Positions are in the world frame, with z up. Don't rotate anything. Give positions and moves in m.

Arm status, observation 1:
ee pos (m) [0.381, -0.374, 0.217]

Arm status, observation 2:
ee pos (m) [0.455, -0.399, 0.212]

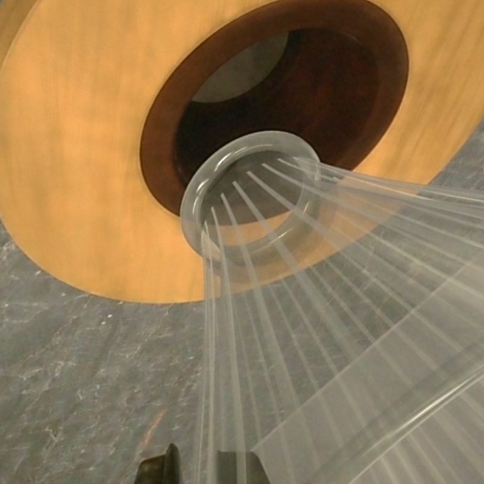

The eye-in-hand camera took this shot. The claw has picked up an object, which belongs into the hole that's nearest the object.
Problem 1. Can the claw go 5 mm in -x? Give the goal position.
[0.450, -0.399, 0.212]

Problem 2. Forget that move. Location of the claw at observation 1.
[0.381, -0.374, 0.217]

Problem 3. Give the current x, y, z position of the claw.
[0.455, -0.399, 0.212]
